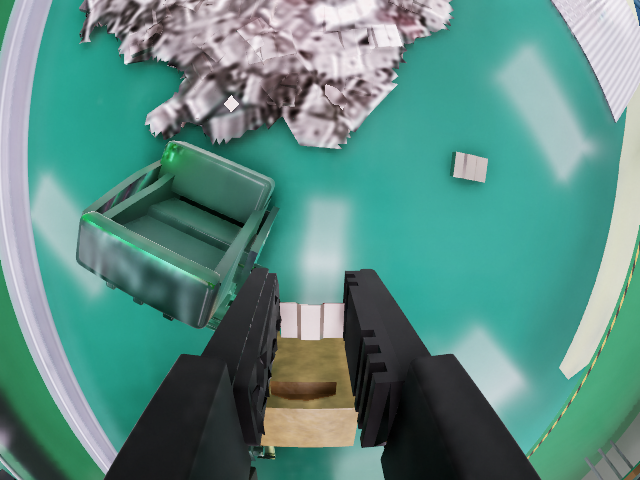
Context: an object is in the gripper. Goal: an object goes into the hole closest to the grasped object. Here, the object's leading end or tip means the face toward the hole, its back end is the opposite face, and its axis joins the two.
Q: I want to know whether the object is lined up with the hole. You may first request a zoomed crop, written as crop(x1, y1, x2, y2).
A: crop(230, 250, 460, 480)
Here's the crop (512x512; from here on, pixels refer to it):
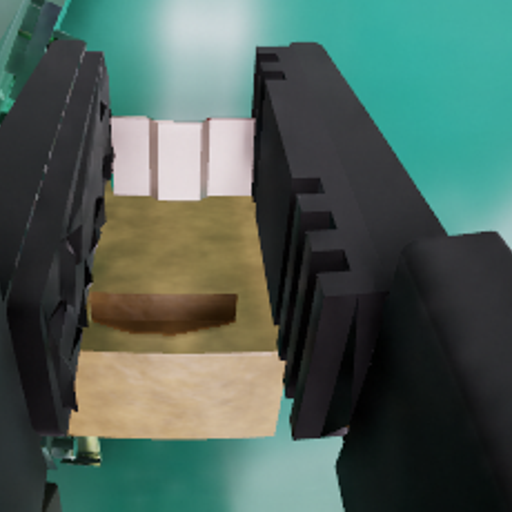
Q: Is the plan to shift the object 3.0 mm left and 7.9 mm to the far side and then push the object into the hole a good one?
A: Yes. It's already straight, so go ahead.
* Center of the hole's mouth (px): [162, 313]
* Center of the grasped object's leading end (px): [185, 193]
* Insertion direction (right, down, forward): [-0.02, 0.96, 0.28]
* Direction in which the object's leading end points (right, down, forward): [-0.02, 0.96, 0.28]
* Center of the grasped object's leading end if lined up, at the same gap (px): [160, 157]
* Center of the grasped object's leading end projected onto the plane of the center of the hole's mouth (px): [183, 352]
